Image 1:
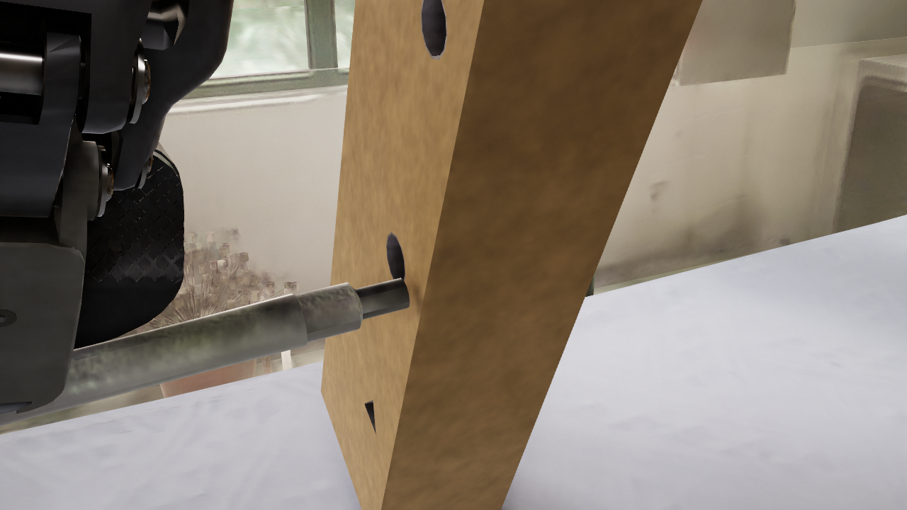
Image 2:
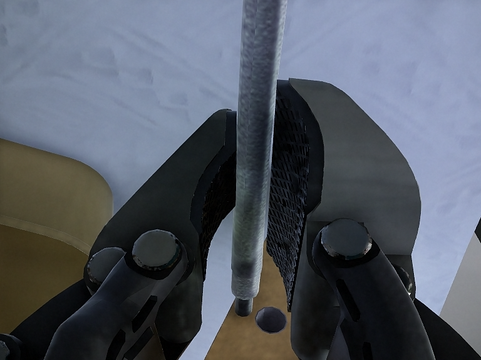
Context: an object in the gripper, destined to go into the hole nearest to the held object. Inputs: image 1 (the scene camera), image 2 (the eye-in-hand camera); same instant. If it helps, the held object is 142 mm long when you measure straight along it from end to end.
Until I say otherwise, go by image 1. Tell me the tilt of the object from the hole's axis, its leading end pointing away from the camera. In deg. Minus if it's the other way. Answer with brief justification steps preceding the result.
If it were straight, the object would be seen about 72° from end-on
It's seen about 73° from end-on
Its back end leans 73 - 72 = 1° further from the camera, so its leading end points nearer to the camera
Answer: -1
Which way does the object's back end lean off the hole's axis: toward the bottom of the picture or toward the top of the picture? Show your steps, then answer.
Leading end at (404, 293)
50 mm back along its center line: (133, 360)
If it were straight, that would be at (130, 346)
The difference has a component of 15.0 px toward the bottom of the picture
At about 5.82 px/mm, that's 15.0 / 5.82 = 2.6 mm
Its back end leans asin(2.6 / 50) = 3° that way, so its leading end points toward the top of the picture
Answer: Down
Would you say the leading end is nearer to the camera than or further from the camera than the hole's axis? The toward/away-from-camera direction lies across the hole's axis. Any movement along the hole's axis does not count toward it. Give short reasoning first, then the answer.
Image 1: leading end at (404, 293), hole at (395, 259)
Image 2: leading end at (243, 309), hole at (271, 319)
Let g be the gap along the axis, d the offset away from image 1's camera, and s the offset downward in image 1
s ≈ 6.7 mm
In image 1 it looks -0.5 mm out along the axis: 0.95 g + 0.3 d - 0.01 s = -0.5
In image 2 it looks -10.0 mm across the axis (right is positive): 0.77 d - 0.64 s = -10.0
Solving: g = 1.9 mm, d = -7.4 mm
Answer: Nearer
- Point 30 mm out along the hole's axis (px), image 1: (245, 286)
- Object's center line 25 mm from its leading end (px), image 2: (247, 257)
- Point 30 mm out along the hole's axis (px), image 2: (281, 260)
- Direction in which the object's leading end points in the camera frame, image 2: [-0.05, 0.81, 0.59]
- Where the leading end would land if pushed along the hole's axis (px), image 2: (242, 313)
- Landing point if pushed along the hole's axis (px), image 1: (413, 291)
